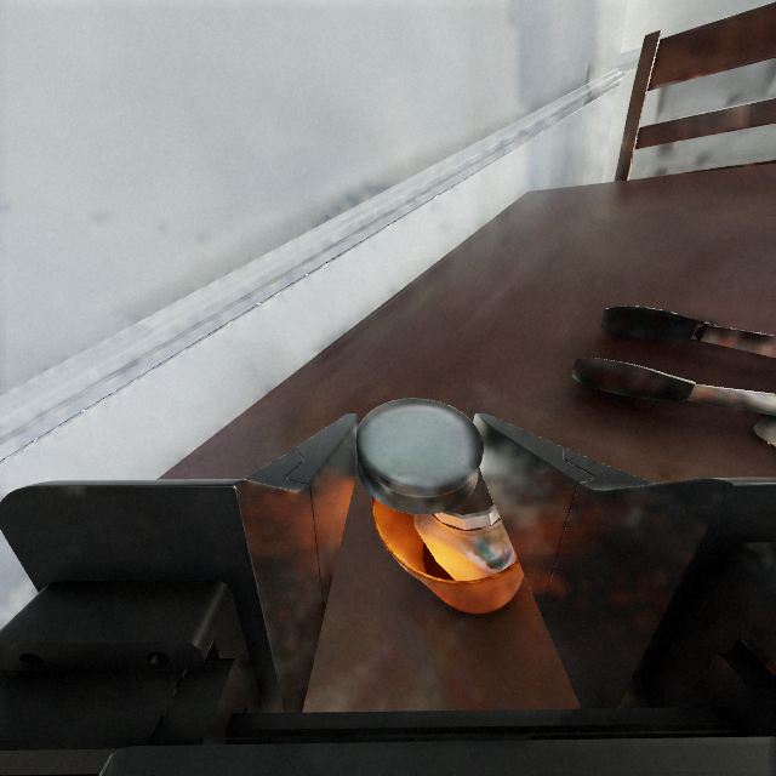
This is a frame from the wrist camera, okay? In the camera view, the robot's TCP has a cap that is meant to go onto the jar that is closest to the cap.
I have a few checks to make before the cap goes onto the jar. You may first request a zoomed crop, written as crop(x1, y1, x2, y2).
crop(210, 320, 510, 620)
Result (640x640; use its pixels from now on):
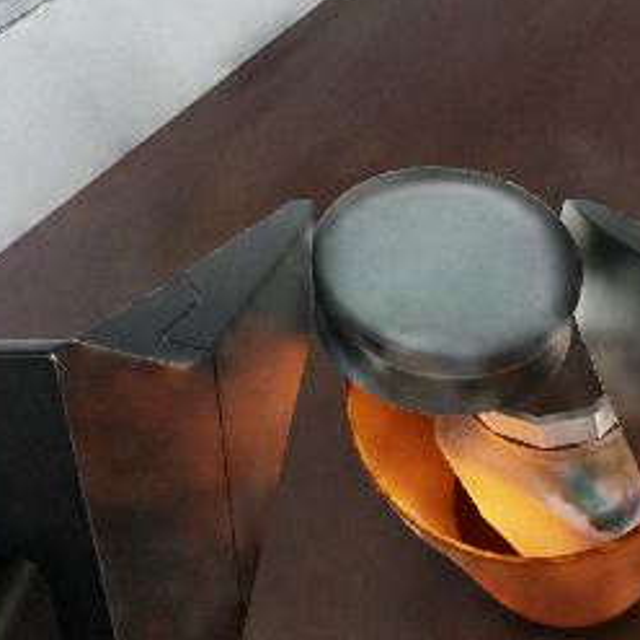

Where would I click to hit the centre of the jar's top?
[539, 327]

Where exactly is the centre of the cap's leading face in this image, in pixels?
[440, 301]

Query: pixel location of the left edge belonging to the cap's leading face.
[311, 308]

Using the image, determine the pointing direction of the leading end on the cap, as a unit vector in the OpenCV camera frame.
[-0.01, 0.83, 0.56]

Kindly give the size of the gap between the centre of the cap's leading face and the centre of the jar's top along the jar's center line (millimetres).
17.9

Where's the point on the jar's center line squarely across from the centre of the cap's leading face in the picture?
[527, 268]

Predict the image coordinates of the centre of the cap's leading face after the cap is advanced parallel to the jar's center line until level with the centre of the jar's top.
[460, 357]

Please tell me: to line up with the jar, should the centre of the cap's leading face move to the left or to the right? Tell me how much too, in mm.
15.2 mm right

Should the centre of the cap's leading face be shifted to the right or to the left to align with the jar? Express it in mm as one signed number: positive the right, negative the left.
15.2

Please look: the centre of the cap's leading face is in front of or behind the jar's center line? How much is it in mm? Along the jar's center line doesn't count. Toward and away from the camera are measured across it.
1.9 mm in front

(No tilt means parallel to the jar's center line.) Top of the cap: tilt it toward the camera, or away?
Toward

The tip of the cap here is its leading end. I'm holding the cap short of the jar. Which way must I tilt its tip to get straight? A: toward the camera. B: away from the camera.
B

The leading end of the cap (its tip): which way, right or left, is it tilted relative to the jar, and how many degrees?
Left, 17.2°

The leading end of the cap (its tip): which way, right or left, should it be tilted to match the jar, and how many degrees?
Right, 17.2°
